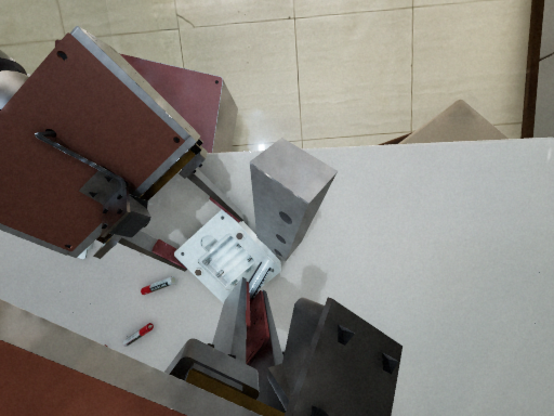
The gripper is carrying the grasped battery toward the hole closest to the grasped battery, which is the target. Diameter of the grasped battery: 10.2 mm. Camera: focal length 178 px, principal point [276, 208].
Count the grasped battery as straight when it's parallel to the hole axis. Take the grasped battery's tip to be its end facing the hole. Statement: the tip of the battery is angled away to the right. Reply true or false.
false
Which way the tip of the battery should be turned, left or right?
It should be turned to the right.
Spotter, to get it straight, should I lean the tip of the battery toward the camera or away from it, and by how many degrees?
Away from the camera, 8.6°
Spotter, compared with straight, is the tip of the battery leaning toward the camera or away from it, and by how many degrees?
Toward the camera, 8.6°
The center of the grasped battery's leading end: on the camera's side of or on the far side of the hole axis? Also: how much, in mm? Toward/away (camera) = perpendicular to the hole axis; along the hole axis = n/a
Can't tell exactly from this view: probably between 8.0 mm to the camera's side and 5.0 mm to the far side. I'd look again from closer, or from another side.
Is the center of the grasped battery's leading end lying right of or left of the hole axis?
Right
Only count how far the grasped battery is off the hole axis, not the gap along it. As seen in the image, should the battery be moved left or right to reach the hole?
Left
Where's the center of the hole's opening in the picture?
[280, 239]
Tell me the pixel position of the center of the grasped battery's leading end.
[269, 259]
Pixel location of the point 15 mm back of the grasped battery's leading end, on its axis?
[258, 277]
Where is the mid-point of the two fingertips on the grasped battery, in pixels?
[245, 297]
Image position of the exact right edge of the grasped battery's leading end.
[275, 262]
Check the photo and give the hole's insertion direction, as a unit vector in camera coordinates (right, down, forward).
[0.64, -0.64, 0.42]
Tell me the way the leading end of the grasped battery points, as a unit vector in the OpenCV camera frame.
[0.52, -0.80, 0.31]
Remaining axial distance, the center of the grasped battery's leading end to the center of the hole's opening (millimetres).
20.0 mm
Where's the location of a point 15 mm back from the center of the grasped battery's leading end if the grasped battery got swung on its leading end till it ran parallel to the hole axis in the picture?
[256, 274]
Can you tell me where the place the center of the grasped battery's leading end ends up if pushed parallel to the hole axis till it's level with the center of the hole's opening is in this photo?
[285, 240]
